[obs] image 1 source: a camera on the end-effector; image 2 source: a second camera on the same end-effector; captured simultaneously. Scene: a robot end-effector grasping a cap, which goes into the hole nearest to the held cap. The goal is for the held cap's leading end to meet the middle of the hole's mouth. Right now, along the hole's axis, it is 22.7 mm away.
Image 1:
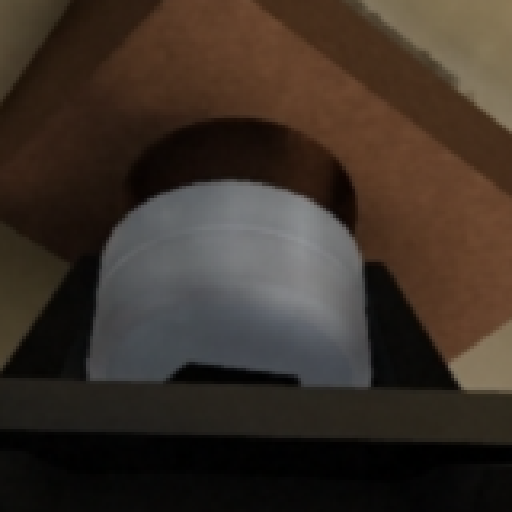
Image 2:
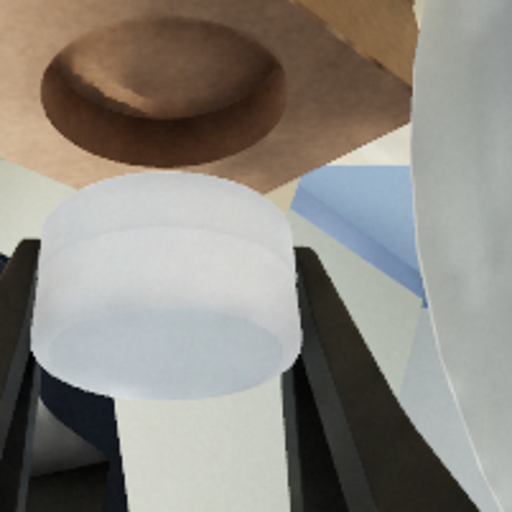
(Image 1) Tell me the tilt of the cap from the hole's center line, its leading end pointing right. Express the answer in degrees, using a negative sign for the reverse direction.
-1
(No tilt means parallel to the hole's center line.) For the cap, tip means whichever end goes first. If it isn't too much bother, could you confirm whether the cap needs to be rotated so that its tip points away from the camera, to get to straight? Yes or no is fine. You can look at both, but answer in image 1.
Yes
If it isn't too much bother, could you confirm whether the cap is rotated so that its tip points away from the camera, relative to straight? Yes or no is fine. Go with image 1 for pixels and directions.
No
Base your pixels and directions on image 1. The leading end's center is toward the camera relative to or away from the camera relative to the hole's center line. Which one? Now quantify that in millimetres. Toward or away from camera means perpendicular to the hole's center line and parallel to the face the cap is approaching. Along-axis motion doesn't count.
Toward, 8 mm
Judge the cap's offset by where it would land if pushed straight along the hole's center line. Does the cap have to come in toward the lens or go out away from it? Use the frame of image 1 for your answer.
out
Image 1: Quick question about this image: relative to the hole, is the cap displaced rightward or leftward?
It's displaced leftward.
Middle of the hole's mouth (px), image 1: (238, 213)
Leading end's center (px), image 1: (231, 273)
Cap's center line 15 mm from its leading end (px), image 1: (229, 354)
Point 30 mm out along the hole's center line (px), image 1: (233, 347)
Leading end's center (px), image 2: (166, 241)
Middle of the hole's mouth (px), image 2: (164, 102)
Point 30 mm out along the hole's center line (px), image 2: (165, 260)
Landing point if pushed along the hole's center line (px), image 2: (165, 129)
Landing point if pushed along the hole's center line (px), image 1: (235, 178)
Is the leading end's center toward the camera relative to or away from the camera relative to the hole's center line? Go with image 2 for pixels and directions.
Away
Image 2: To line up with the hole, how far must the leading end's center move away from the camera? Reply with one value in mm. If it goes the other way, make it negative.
-8
